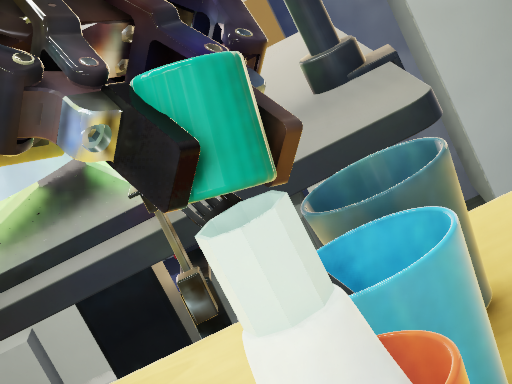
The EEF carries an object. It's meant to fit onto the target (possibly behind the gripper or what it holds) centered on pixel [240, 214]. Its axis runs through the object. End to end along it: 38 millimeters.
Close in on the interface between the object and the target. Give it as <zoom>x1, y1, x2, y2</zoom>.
<zoom>40, 10, 320, 290</zoom>
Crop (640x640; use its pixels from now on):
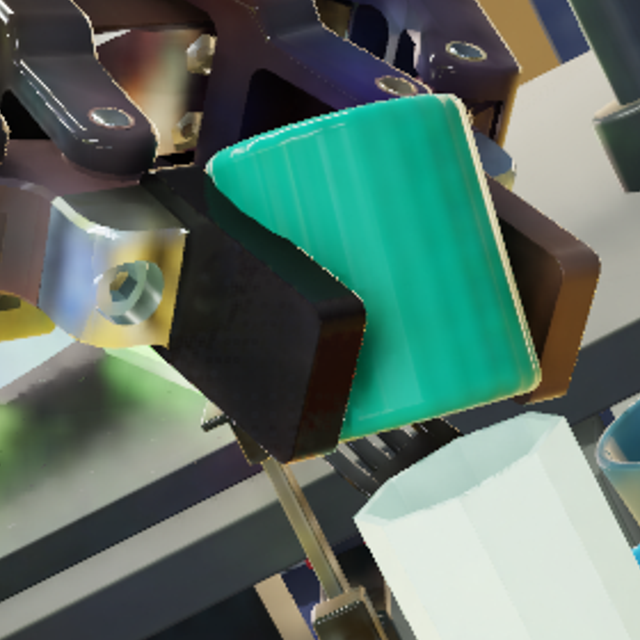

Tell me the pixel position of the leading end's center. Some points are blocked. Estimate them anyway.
(411, 423)

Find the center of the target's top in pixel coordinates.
(458, 467)

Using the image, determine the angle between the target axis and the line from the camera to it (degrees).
77°

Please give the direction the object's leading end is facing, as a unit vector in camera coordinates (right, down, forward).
[0.26, 0.97, 0.02]

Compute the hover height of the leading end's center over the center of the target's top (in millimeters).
7 mm

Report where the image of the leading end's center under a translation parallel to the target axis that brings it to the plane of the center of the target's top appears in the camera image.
(437, 473)

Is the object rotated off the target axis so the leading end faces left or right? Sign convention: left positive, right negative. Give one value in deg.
12

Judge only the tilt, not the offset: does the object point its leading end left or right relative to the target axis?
Left

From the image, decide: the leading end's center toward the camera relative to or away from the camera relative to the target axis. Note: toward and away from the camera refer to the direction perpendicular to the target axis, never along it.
Away

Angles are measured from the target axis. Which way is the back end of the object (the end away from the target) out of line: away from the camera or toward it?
Away from the camera
